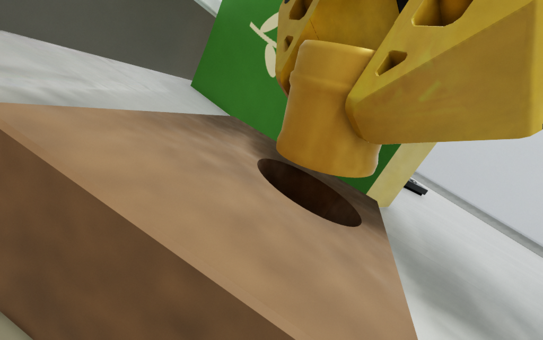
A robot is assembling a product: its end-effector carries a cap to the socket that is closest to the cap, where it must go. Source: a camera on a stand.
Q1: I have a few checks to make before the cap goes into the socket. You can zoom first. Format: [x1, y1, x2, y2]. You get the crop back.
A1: [200, 0, 450, 250]
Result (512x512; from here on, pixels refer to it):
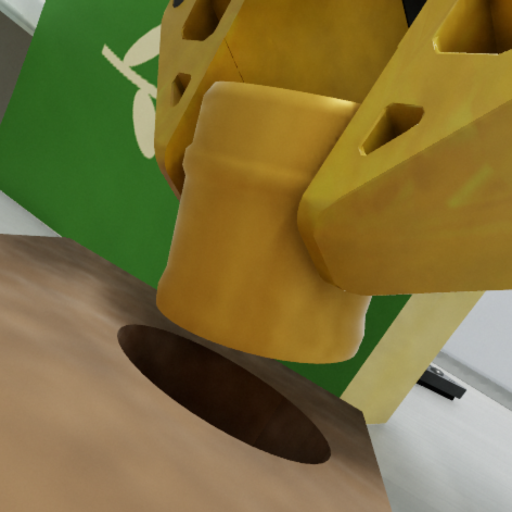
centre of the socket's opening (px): (224, 387)
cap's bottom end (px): (254, 320)
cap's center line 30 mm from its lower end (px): (306, 131)
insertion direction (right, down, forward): [-0.47, 0.84, 0.27]
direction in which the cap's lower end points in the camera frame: [-0.19, 0.91, 0.36]
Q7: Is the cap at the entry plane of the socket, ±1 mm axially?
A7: no
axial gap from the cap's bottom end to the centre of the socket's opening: 10.0 mm
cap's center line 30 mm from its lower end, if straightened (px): (356, 151)
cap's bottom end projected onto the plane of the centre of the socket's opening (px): (224, 370)
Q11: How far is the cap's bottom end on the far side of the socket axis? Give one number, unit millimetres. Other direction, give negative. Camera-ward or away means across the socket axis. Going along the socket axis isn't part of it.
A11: 9.4
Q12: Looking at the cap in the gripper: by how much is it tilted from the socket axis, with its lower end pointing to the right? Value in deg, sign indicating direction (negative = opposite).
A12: 15
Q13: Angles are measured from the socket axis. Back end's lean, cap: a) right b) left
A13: b
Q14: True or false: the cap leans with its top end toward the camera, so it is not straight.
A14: True
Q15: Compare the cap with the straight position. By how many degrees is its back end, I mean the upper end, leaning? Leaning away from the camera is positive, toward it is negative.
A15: -9°
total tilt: 17°
